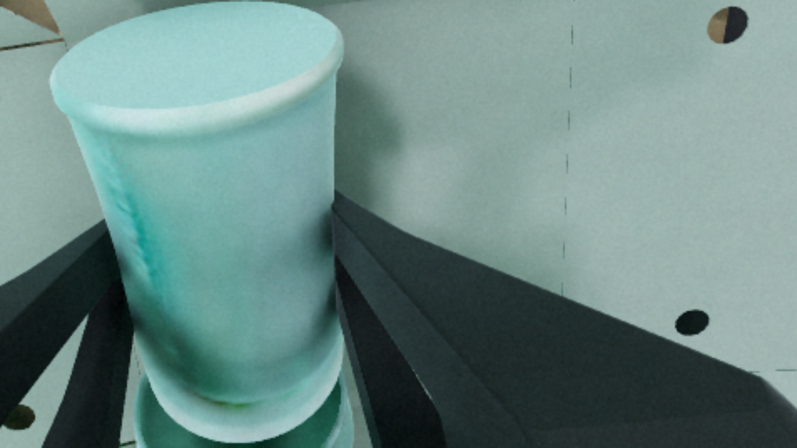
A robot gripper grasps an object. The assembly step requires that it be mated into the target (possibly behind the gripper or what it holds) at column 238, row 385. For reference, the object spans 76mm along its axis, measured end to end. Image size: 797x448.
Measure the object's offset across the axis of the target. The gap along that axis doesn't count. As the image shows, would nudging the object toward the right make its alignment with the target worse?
Yes
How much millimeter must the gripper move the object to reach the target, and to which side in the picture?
2.9 mm to the left
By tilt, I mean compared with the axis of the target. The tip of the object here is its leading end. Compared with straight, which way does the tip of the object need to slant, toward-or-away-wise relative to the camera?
Toward the camera
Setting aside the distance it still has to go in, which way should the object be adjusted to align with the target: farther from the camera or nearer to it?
Nearer
